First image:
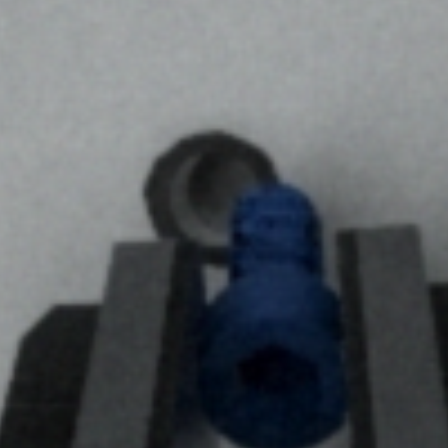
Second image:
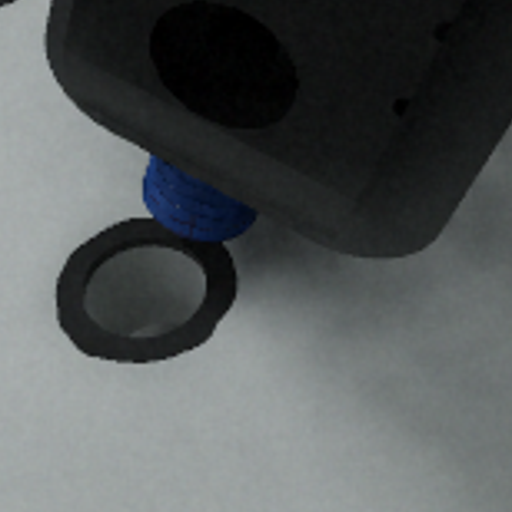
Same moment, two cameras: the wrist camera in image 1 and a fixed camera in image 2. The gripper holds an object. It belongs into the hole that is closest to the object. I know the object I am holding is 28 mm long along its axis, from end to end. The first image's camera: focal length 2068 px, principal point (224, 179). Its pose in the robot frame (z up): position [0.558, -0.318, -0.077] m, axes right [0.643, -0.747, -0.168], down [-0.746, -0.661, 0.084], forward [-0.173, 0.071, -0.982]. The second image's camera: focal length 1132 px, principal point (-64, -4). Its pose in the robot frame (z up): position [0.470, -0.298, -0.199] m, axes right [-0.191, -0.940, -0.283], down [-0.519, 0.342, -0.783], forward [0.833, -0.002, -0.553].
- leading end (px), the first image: (275, 223)
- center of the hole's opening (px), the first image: (214, 199)
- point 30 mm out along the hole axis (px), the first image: (148, 235)
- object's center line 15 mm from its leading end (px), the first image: (274, 304)
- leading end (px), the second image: (198, 198)
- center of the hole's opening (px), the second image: (143, 285)
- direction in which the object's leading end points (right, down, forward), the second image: [-0.08, 0.75, 0.66]
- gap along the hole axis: 3.5 mm
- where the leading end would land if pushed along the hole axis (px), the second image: (205, 231)
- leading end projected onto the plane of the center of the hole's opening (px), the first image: (280, 219)
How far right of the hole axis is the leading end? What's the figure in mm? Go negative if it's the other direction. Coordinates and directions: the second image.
5.3
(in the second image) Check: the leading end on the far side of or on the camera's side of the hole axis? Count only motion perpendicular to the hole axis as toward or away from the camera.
far side
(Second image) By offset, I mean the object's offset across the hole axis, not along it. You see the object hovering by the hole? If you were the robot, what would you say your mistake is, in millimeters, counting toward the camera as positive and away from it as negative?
-3.7 mm
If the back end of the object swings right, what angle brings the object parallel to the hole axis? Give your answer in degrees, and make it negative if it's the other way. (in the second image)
-21
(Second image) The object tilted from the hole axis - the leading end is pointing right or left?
left
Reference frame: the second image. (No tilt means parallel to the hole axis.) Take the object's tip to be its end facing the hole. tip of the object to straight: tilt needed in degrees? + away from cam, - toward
-7°
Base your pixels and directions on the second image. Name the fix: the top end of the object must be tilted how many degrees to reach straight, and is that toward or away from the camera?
7 degrees away from the camera
